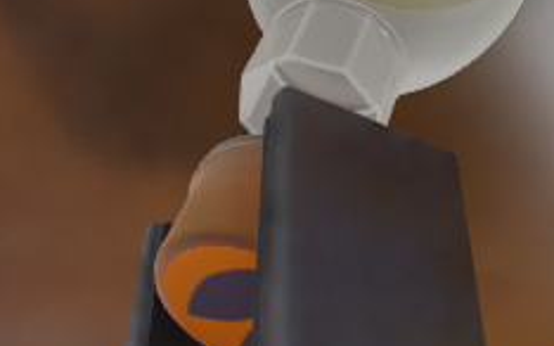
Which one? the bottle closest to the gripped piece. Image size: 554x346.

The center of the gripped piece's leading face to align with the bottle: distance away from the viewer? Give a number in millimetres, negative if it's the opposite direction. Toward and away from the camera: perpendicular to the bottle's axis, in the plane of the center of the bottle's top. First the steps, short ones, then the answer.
Leading end at (295, 214), bottle at (309, 117)
Gap along the axis ≈ 24.8 mm
Pushed straight on, it lands at (334, 113)
Its miss has a component of 13.0 px toward the viewer
Scale that way ≈ 4.04 px/mm
Offset = 13.0 / 4.04 = 3.2 mm
So: 3.2
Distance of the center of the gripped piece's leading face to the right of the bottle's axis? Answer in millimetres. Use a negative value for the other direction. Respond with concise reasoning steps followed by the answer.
Leading end at (295, 214), bottle at (309, 117)
Gap along the axis ≈ 24.8 mm
Pushed straight on, it lands at (334, 113)
Its miss has a component of 21.5 px to the right
Scale that way ≈ 5.59 px/mm
Offset = 21.5 / 5.59 = 3.8 mm
So: 3.8
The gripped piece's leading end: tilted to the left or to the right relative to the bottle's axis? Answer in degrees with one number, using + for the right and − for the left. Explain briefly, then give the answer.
Leading end at (295, 214)
10 mm back along its center line: (273, 261)
If it were straight, that would be at (276, 262)
The difference has a component of 3.0 px to the left
At about 6.68 px/mm, that's 3.0 / 6.68 = 0.4 mm
Its tail end leans asin(0.4 / 10) = 2° that way, so its leading end points to the right
So: 2
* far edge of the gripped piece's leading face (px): (270, 273)
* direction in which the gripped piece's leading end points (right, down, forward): [0.33, -0.64, 0.70]
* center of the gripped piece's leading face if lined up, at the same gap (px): (268, 217)
